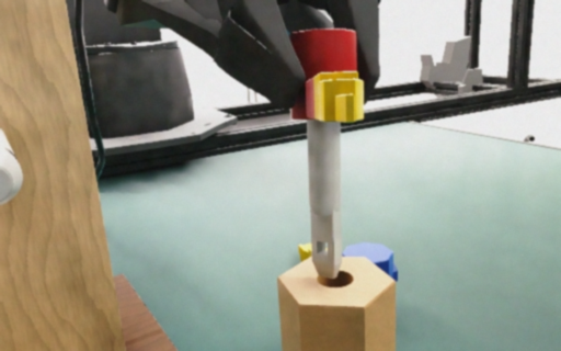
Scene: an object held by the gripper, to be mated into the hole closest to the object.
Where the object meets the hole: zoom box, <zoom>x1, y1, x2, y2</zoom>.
<zoom>250, 160, 400, 310</zoom>
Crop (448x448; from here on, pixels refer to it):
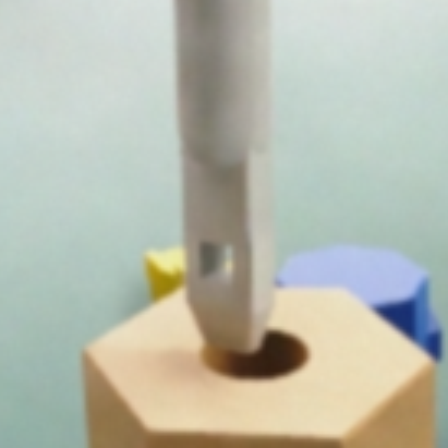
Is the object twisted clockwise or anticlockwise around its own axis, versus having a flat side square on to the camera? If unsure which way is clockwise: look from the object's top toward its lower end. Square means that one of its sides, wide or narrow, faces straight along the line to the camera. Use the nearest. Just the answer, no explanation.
clockwise
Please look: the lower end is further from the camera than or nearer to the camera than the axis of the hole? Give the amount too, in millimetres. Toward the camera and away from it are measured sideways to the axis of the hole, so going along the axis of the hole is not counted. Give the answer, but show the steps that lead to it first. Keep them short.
Lower end at (231, 347), hole at (254, 353)
Gap along the axis ≈ 1.4 mm
Pushed straight in, it lands at (231, 359)
Its miss has a component of 5.6 px nearer to the camera
Scale that way ≈ 4.59 px/mm
Offset = 5.6 / 4.59 = 1.2 mm
Answer: 1.2 mm nearer
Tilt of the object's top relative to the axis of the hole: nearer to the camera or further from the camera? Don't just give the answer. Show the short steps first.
Lower end at (231, 347)
30 mm back along its center line: (224, 65)
If it were straight, that would be at (220, 75)
The difference has a component of 13.1 px further from the camera
At about 2.97 px/mm, that's 13.1 / 2.97 = 4.4 mm
Its top leans asin(4.4 / 30) = 8° that way, so its lower end points nearer to the camera
Answer: further
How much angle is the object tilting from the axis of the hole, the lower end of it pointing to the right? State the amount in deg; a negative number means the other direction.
-1
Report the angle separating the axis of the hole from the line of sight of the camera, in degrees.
62
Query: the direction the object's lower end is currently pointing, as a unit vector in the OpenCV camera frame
[0.04, 0.99, 0.14]
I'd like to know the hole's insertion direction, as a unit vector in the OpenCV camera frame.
[0.06, 0.96, 0.28]
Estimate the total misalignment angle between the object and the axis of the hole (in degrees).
8
